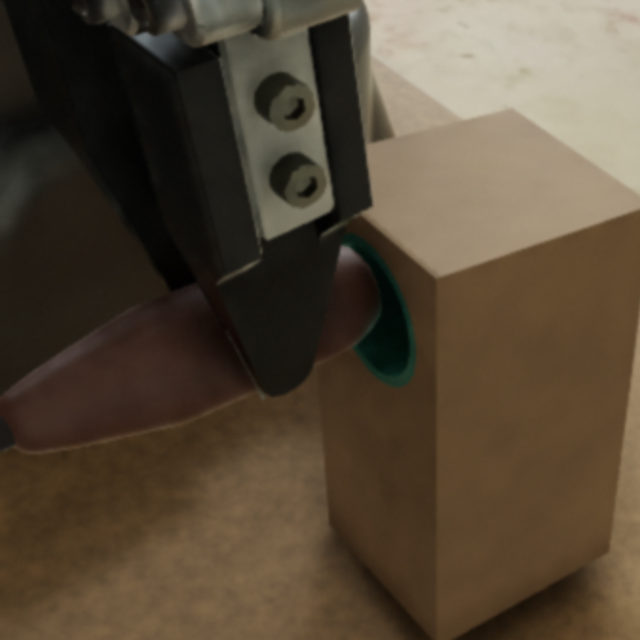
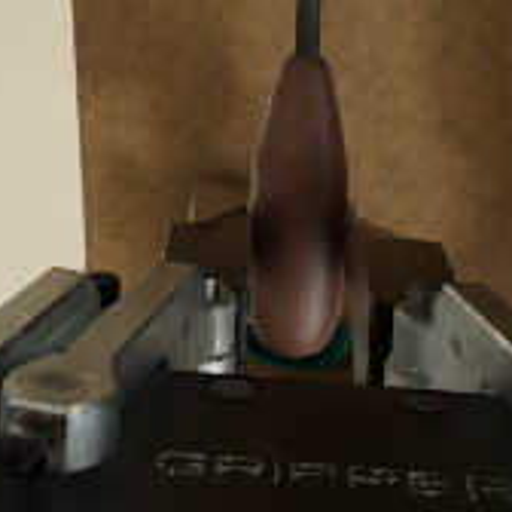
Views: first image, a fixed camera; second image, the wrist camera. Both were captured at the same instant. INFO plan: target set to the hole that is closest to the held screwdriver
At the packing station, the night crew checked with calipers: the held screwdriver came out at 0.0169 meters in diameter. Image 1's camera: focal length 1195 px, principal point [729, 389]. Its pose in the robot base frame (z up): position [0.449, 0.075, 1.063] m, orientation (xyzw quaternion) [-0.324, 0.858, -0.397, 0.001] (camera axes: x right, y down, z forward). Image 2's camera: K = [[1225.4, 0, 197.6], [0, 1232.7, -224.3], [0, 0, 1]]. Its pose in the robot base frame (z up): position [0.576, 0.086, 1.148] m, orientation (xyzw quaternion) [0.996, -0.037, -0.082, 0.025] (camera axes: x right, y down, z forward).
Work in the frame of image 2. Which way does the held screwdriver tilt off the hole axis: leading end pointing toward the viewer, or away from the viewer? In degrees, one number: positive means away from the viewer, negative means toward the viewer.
-1
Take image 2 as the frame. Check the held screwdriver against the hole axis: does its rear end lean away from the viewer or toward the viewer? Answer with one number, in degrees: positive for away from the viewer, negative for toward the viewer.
1
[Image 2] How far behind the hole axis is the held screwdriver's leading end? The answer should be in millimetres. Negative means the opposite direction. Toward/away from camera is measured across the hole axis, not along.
-6
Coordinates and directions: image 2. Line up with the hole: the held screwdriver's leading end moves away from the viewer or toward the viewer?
Away
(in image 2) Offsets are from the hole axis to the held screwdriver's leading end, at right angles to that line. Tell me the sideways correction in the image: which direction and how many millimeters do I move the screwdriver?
Left, 1 mm
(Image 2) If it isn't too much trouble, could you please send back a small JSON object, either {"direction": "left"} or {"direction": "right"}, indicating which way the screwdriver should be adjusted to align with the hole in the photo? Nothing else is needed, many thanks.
{"direction": "left"}
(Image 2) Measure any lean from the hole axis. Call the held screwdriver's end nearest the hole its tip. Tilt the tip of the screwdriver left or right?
Left
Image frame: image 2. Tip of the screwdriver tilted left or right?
Right
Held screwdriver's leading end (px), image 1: [361, 282]
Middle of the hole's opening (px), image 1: [370, 311]
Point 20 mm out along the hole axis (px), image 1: [248, 353]
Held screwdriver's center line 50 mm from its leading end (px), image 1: [21, 422]
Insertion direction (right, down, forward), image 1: [0.71, -0.35, 0.61]
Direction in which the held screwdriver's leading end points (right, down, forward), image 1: [0.65, -0.41, 0.64]
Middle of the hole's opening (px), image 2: [289, 332]
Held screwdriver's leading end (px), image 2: [291, 342]
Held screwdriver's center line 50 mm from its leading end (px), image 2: [306, 65]
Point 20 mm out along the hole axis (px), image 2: [304, 227]
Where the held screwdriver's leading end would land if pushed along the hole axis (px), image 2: [290, 350]
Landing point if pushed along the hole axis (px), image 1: [370, 279]
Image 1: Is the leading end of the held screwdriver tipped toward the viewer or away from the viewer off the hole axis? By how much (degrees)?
Away, 3 degrees
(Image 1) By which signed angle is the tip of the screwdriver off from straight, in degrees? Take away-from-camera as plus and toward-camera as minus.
+3°
